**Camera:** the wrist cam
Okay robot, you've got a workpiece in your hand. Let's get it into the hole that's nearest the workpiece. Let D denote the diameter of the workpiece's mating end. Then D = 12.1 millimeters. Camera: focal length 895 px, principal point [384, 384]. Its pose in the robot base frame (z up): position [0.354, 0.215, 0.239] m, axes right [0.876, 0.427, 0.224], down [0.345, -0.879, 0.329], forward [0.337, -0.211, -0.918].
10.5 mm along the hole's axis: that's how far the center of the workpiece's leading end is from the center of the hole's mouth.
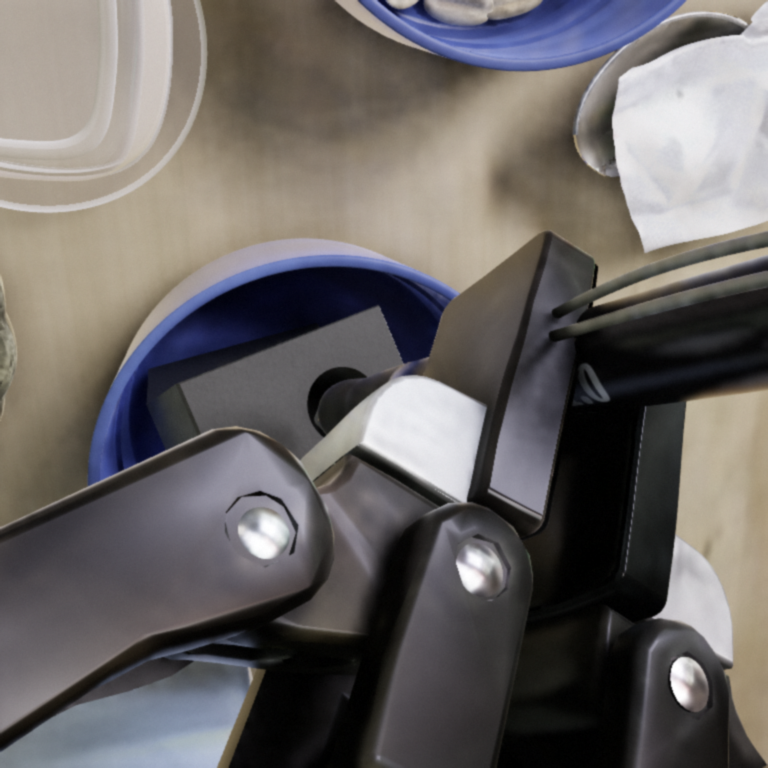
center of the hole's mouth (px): [344, 405]
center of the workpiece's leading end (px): [320, 419]
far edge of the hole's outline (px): [378, 395]
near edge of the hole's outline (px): [309, 416]
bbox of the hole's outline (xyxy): [307, 367, 380, 444]
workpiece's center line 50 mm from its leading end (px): [429, 395]
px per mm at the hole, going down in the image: 4.6
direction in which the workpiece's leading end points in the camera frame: [-0.39, 0.11, 0.91]
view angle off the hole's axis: 22°
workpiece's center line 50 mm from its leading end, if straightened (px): [432, 385]
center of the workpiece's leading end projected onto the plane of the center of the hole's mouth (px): [303, 424]
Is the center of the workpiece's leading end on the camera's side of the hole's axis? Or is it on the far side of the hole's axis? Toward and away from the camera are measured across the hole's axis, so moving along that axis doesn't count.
camera's side
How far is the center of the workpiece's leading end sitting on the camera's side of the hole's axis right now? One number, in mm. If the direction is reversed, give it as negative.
10.2
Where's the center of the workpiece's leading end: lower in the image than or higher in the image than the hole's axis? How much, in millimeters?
lower, 1.2 mm
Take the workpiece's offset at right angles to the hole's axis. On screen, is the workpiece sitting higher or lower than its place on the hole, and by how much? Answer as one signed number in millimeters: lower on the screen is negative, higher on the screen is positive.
-1.2 mm
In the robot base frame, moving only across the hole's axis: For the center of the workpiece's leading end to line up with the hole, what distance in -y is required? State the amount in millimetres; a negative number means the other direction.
-6.1
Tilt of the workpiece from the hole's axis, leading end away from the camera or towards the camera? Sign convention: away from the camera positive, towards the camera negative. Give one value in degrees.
1
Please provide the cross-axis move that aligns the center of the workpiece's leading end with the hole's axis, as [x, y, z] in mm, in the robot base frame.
[7.5, 6.1, -3.4]
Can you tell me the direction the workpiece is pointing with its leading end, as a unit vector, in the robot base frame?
[0.00, -0.45, -0.89]
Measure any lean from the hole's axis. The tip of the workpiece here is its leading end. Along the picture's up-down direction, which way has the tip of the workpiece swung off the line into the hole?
Upward
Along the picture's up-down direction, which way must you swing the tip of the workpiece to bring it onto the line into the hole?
Downward
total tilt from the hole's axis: 2°
